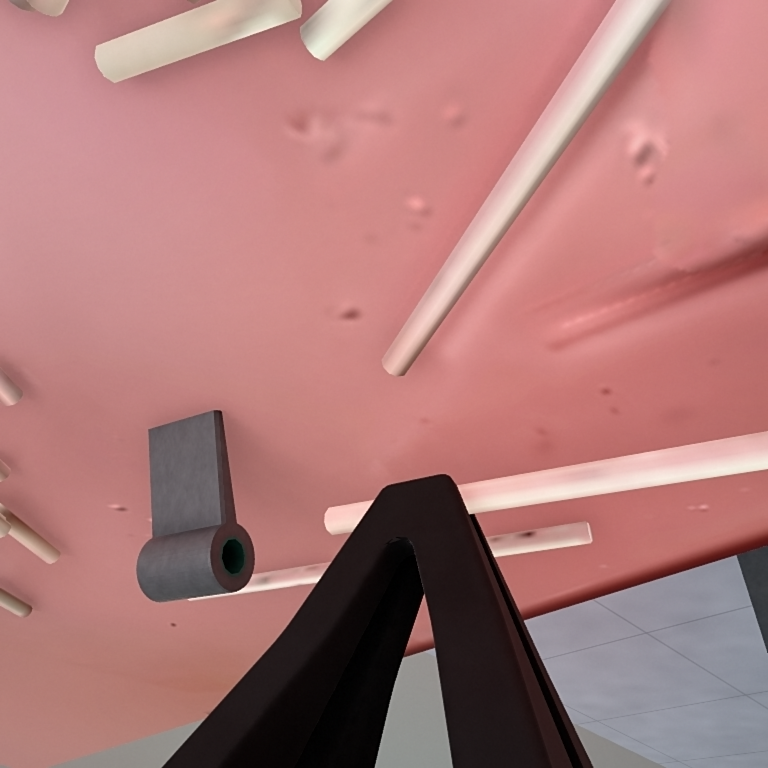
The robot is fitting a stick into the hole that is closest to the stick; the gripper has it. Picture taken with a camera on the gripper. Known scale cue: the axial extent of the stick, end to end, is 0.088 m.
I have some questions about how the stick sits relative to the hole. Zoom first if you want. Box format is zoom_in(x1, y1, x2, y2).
zoom_in(190, 440, 410, 660)
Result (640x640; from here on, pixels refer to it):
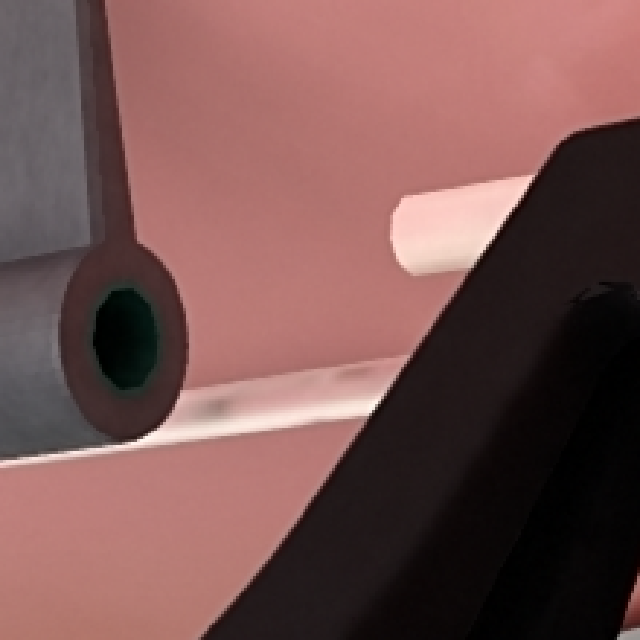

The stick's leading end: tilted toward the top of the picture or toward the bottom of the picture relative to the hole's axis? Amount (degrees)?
up, 1 degree

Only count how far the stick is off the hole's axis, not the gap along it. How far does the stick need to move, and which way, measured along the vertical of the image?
3.7 mm toward the bottom

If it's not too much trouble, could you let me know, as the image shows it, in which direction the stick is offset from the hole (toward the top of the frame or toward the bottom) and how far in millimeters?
Toward the top of the frame, 3.7 mm

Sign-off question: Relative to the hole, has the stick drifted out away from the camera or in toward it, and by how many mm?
Out away from the camera, 2.2 mm

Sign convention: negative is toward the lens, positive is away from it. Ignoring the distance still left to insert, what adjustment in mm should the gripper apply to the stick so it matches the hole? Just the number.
-2.2

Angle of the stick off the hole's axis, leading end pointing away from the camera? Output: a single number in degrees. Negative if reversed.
+2

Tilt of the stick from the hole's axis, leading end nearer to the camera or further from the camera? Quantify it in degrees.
further, 2 degrees
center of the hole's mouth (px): [126, 338]
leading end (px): [410, 236]
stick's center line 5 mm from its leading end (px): [469, 226]
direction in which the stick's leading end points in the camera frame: [-0.87, 0.23, 0.43]
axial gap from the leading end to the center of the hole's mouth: 24.3 mm
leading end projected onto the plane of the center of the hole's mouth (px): [140, 285]
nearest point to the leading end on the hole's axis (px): [401, 292]
